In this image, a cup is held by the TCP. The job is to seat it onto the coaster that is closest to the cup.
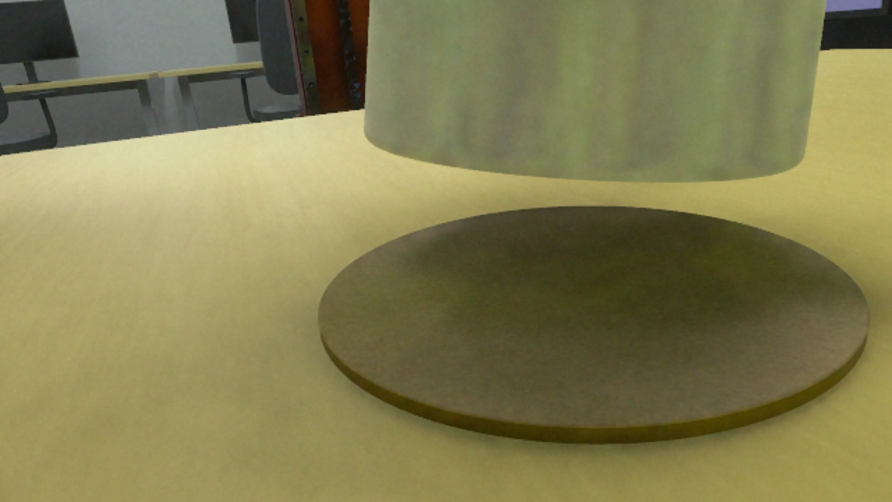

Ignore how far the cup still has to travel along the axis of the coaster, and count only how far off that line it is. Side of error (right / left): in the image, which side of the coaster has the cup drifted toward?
Right
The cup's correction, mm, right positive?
-0.7 mm
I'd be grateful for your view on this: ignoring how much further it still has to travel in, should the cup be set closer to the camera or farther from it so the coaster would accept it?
closer
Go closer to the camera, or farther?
Closer.
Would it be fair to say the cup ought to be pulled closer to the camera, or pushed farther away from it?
pulled
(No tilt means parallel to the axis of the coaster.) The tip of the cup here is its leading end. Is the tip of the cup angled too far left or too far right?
Too far left
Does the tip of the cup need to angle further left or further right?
Further right
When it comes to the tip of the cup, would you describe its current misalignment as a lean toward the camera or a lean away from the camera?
Toward
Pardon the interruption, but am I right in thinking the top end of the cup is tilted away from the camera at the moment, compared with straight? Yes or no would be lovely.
Yes
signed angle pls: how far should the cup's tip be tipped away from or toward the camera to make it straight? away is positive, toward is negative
+3°
